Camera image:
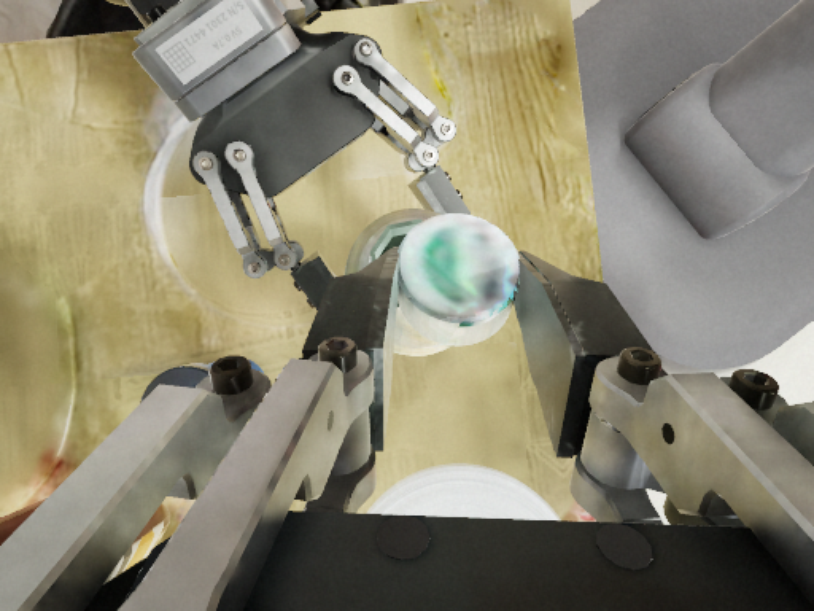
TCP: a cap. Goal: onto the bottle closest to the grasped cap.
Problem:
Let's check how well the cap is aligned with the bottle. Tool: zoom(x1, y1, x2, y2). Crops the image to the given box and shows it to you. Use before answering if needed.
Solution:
zoom(270, 180, 580, 490)
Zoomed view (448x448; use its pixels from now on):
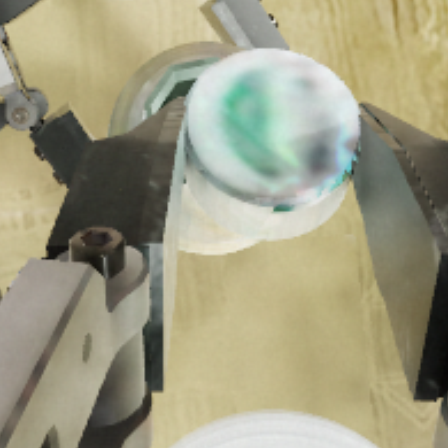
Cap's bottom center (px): [266, 163]
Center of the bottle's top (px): [203, 115]
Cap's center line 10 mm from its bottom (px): [270, 134]
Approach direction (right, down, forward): [0.02, 0.06, 1.00]
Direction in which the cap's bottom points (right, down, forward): [0.00, 0.46, 0.89]

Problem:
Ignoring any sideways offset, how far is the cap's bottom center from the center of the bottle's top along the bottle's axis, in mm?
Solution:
Can't tell exactly when looking along the axis: roughly 4 to 21 mm. A side view would settle it.
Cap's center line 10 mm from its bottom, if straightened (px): [270, 158]

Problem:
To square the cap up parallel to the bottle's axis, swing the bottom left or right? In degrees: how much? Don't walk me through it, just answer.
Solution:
Right, 1°

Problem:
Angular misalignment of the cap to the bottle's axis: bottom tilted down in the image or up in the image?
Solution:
Down

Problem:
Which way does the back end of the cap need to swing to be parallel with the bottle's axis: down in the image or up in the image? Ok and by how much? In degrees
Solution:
Down, 24°

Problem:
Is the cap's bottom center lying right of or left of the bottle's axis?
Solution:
Right

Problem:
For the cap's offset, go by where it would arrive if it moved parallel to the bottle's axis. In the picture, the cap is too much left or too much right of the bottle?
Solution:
Too much right

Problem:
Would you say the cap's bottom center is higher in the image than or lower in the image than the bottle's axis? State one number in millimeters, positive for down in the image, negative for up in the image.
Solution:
11.4
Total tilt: 24°
